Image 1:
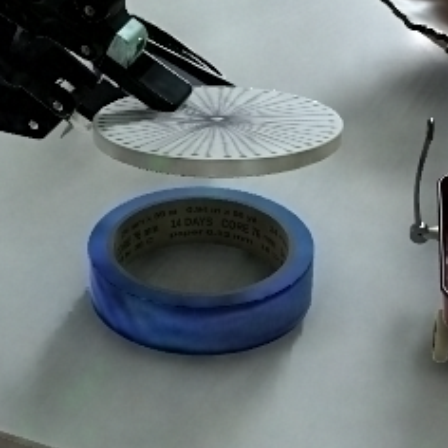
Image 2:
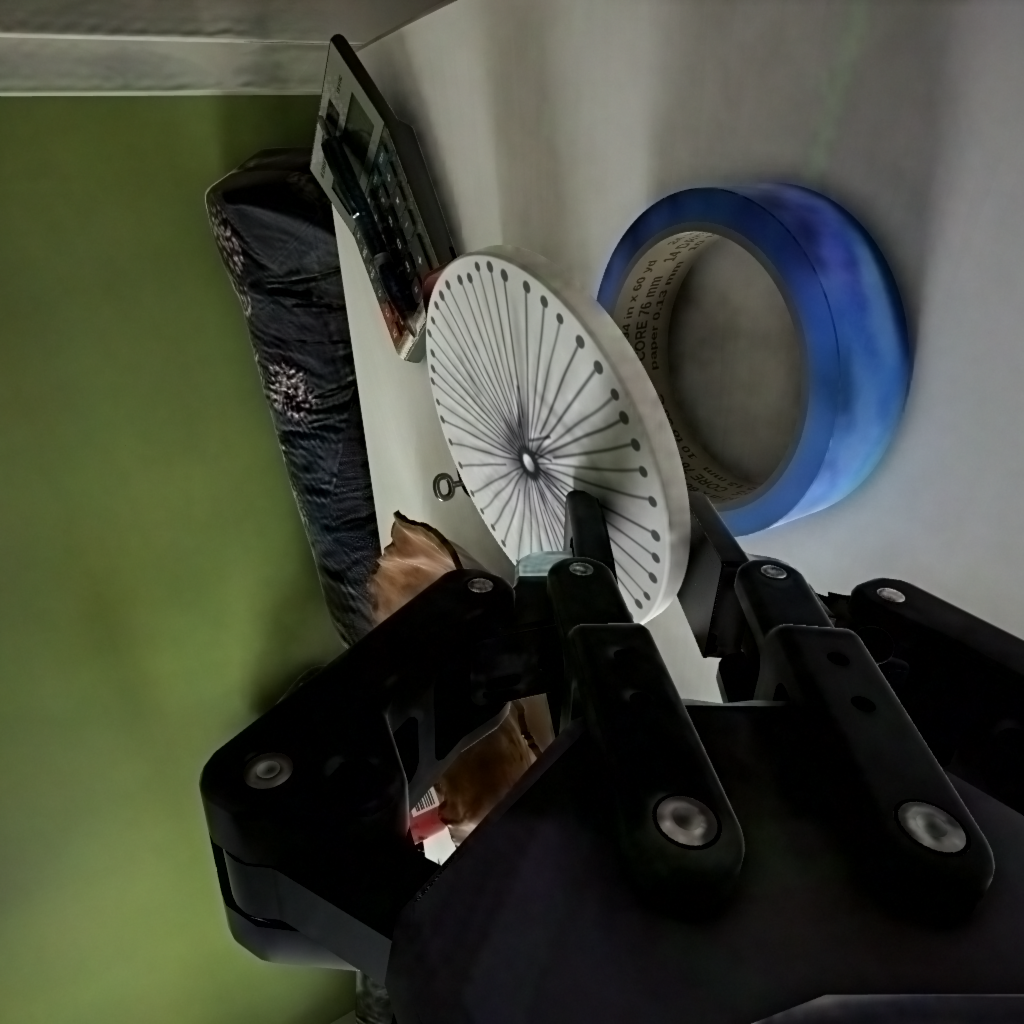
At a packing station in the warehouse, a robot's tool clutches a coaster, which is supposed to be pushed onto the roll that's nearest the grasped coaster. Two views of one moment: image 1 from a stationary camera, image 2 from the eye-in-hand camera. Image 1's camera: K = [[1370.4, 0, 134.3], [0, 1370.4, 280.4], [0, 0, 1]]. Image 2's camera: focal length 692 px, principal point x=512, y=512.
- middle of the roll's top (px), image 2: x=689, y=374
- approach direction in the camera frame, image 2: [0.87, -0.25, 0.42]
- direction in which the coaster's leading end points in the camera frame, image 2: [0.82, -0.42, 0.39]
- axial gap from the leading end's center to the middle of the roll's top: 45.2 mm
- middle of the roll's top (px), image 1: x=200, y=242
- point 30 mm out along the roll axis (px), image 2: x=602, y=393
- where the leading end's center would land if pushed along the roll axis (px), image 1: x=215, y=230
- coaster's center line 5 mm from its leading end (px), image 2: x=534, y=452
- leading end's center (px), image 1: x=216, y=137
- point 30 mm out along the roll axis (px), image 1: x=200, y=181
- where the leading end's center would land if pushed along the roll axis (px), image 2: x=681, y=412
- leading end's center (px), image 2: x=549, y=445
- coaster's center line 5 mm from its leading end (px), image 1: x=217, y=126
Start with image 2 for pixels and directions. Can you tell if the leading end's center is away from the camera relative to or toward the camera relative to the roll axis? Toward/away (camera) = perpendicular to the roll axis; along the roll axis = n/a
away
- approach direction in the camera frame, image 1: [0.02, 0.83, 0.56]
